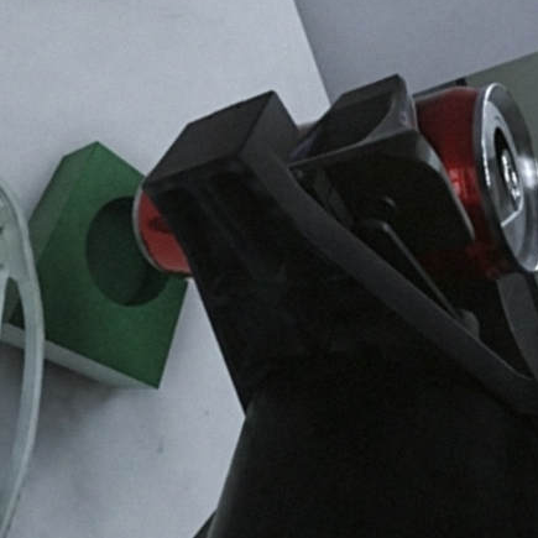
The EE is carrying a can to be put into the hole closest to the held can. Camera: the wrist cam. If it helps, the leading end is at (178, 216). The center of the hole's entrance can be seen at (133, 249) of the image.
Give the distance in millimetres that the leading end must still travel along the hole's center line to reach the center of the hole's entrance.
53.7 mm
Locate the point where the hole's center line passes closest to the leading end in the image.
(203, 233)
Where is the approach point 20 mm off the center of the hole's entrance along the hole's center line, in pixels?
(157, 243)
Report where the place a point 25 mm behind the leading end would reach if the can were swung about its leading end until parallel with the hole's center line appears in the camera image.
(217, 206)
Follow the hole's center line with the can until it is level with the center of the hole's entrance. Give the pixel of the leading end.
(109, 235)
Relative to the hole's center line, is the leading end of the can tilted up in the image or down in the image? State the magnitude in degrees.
6 degrees up
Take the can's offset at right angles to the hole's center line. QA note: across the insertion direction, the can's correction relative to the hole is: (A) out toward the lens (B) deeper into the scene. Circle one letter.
B
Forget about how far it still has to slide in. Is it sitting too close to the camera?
Yes
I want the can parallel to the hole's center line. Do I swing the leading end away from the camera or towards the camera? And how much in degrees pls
4 degrees towards
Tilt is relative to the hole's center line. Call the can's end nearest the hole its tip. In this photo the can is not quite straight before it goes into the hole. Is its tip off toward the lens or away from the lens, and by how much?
Away from the lens, 4°
